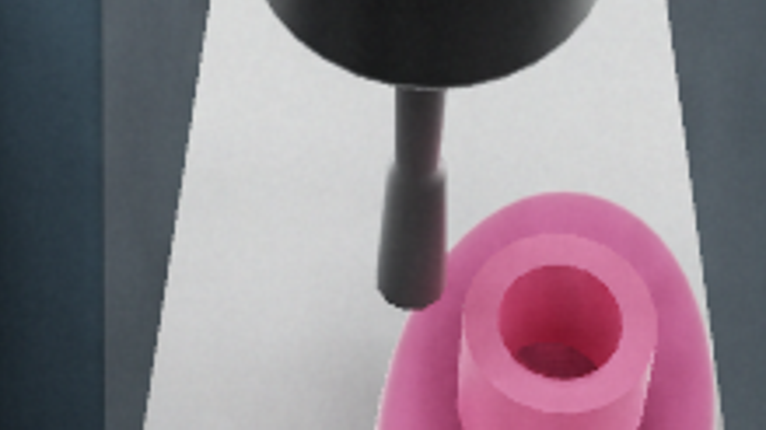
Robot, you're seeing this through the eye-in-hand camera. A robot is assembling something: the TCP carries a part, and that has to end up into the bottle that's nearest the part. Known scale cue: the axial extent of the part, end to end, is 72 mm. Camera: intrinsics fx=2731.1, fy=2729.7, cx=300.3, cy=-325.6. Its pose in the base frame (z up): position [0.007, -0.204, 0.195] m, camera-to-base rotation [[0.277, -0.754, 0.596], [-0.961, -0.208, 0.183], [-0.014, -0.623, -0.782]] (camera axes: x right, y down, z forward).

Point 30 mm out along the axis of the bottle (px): (597,52)
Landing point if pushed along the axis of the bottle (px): (408,338)

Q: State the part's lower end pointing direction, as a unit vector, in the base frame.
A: [-0.02, 0.00, -1.00]
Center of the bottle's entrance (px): (560,321)

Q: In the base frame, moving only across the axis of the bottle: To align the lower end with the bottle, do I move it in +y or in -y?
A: -y
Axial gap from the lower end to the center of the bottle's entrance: 8 mm
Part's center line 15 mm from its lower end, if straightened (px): (416,145)

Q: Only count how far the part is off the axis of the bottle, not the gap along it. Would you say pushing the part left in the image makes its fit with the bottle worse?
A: Yes

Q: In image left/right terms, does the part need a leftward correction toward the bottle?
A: No
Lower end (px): (410,278)
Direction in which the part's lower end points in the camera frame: [0.01, 0.64, 0.77]
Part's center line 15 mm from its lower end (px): (418,139)

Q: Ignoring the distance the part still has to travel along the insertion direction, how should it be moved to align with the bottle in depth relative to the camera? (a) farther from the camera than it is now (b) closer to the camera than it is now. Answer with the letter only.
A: a

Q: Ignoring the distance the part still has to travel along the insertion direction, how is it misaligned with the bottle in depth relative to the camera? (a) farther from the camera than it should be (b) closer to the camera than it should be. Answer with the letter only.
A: b

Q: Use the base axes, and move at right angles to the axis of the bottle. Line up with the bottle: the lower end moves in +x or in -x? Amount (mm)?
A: +x, 3 mm

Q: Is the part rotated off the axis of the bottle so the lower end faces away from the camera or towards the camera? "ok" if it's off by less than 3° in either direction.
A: ok
